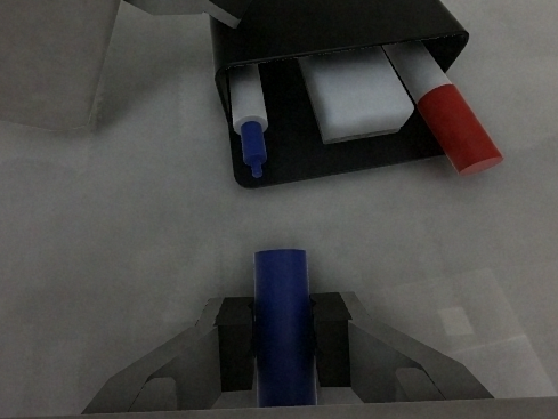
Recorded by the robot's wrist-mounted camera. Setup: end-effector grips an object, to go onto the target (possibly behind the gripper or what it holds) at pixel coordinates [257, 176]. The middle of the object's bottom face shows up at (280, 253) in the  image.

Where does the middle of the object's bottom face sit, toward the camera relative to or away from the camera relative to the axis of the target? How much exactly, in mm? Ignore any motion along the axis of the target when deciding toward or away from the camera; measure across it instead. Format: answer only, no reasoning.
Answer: 7.5 mm toward
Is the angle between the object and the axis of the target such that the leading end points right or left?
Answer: right
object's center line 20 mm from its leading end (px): (283, 317)
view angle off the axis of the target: 64°
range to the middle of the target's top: 11.0 cm
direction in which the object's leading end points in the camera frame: [-0.04, -0.90, 0.44]
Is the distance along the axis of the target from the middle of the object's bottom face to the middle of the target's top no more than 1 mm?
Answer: no
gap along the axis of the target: 35.4 mm
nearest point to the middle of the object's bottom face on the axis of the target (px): (270, 257)
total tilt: 7°
